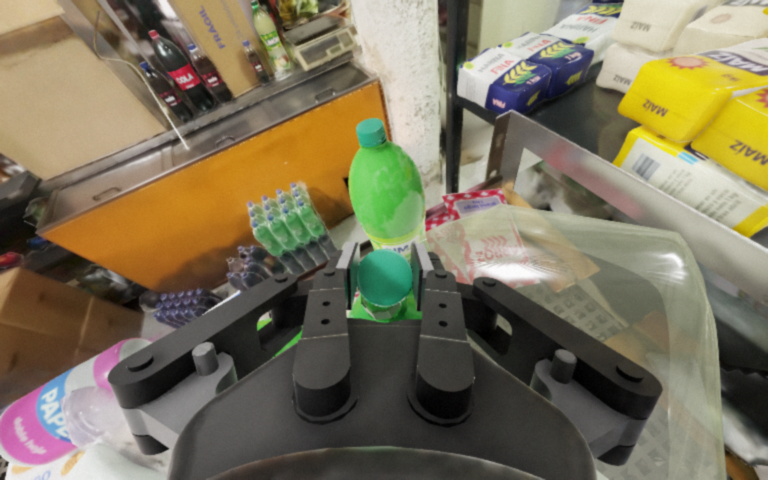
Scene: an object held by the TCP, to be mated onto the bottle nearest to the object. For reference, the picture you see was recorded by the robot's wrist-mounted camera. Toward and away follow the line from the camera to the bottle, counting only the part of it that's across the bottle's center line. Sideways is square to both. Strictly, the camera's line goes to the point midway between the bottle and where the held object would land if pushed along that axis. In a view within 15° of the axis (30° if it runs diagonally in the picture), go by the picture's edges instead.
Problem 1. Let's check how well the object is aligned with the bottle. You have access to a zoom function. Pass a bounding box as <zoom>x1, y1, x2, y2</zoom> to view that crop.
<zoom>340, 240, 440, 340</zoom>
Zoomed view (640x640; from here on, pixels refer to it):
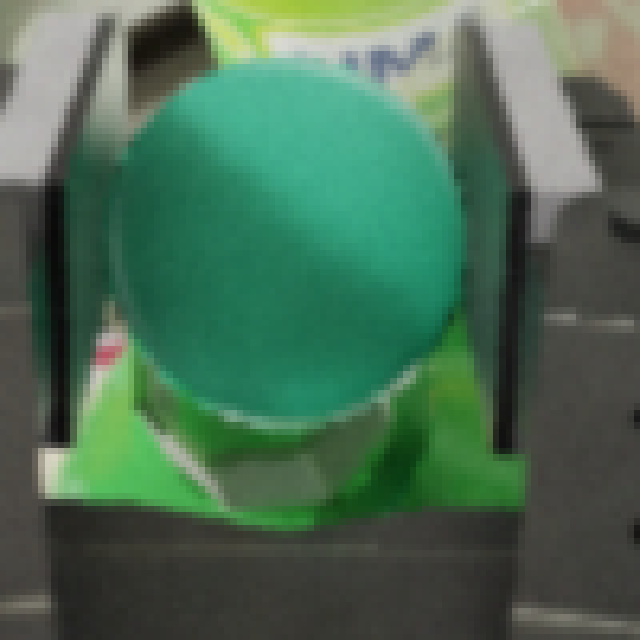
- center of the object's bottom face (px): (287, 253)
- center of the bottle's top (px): (250, 345)
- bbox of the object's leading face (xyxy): [115, 84, 459, 431]
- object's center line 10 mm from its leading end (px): (286, 241)
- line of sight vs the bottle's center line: 28 deg
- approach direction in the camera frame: [0.20, 0.58, 0.79]
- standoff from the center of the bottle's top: 18.7 mm
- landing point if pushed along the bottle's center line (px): (323, 341)
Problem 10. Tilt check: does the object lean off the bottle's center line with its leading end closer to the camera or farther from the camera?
farther
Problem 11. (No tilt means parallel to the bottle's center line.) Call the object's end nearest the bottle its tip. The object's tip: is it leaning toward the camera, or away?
away
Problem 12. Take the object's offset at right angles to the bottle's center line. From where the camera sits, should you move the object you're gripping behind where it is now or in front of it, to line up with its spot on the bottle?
Behind
